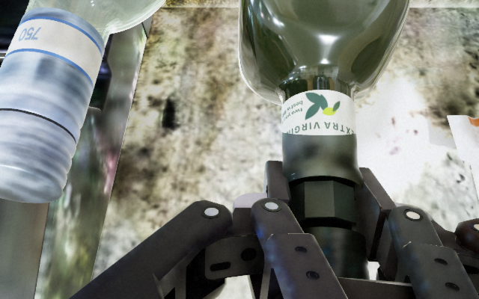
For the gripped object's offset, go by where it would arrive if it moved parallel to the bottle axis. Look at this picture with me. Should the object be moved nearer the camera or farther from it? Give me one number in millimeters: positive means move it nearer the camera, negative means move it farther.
+3.1 mm
